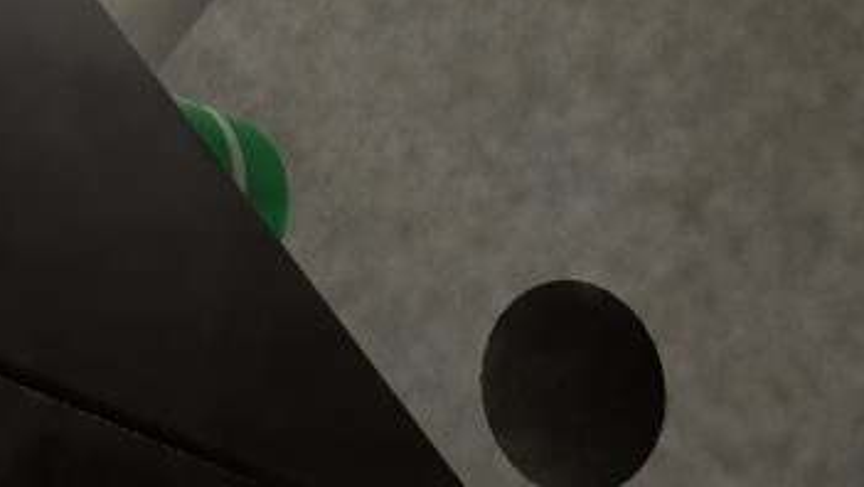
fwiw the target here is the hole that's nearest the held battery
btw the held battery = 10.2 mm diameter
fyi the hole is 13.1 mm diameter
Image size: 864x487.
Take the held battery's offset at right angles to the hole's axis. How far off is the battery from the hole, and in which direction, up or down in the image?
3.4 mm up
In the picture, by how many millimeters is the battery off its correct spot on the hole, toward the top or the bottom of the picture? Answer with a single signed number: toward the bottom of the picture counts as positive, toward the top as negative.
-3.4 mm
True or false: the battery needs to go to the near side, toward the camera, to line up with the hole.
True
